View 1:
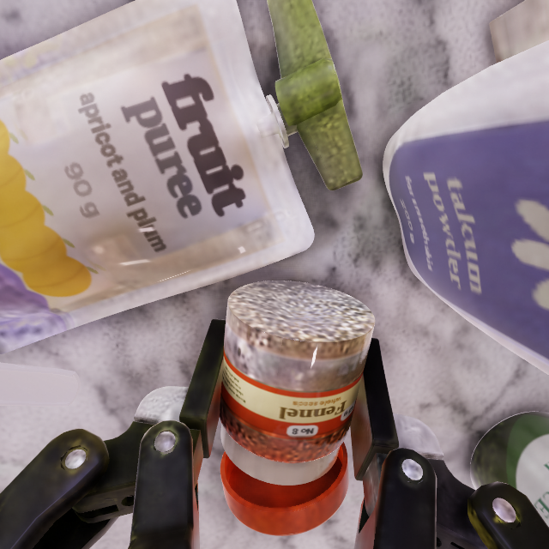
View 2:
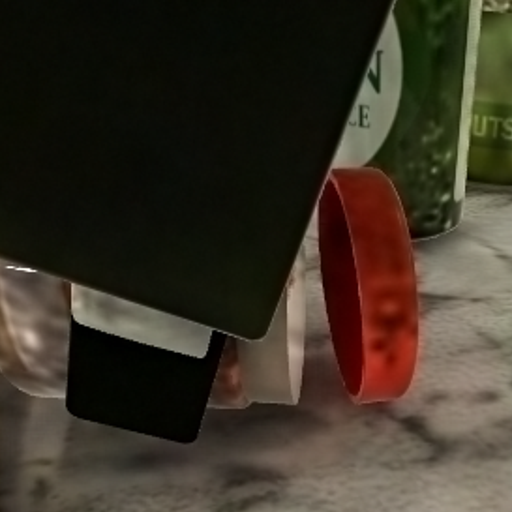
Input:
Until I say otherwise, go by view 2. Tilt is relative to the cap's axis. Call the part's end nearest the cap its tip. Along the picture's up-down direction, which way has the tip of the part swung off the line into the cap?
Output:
Downward
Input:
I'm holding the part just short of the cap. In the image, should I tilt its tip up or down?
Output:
Up
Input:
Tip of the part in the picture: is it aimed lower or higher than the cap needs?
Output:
lower
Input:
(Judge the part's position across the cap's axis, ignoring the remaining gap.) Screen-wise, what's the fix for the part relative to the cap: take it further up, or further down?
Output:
Take it further up on the screen.
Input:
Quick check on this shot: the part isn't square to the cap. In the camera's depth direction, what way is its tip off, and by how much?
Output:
Toward the camera, 11°
